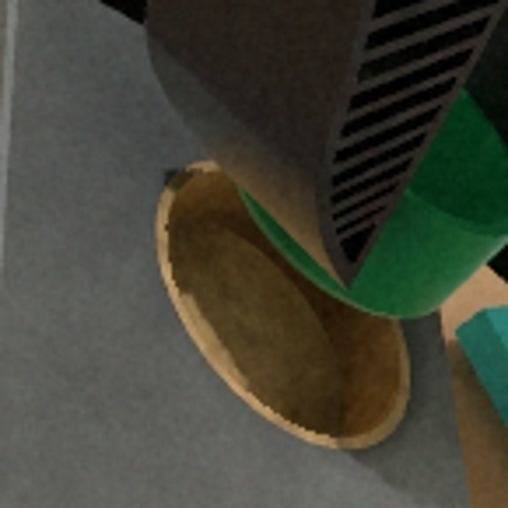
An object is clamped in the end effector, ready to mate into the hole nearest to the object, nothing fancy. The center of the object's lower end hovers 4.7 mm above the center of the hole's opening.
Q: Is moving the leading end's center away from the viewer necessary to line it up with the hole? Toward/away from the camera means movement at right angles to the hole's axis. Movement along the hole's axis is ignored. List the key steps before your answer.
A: Leading end at (332, 214), hole at (287, 298)
Gap along the axis ≈ 4.7 mm
Pushed straight in, it lands at (304, 237)
Its miss has a component of 51.5 px away from the viewer
Scale that way ≈ 5.08 px/mm
Offset = 51.5 / 5.08 = 10.1 mm
Answer: no

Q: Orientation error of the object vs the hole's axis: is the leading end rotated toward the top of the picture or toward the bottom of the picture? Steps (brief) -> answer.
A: Leading end at (332, 214)
10 mm back along its center line: (389, 154)
If it were straight, that would be at (394, 163)
The difference has a component of 9.5 px toward the top of the picture
At about 9.4 px/mm, that's 9.5 / 9.4 = 1.0 mm
Its tail end leans asin(1.0 / 10) = 6° that way, so its leading end points toward the bottom of the picture
Answer: down

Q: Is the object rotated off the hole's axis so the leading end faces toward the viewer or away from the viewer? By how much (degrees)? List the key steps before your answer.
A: Leading end at (332, 214)
10 mm back along its center line: (389, 154)
If it were straight, that would be at (394, 163)
The difference has a component of 2.3 px away from the viewer
At about 4.54 px/mm, that's 2.3 / 4.54 = 0.5 mm
Its tail end leans asin(0.5 / 10) = 3° that way, so its leading end points toward the viewer
Answer: 3° toward

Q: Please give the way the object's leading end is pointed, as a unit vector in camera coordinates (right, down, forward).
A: [-0.60, 0.68, 0.42]

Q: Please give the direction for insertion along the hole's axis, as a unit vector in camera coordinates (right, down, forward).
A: [-0.64, 0.60, 0.48]

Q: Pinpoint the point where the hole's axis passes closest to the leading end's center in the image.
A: (316, 274)

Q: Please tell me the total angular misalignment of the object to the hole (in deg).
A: 6
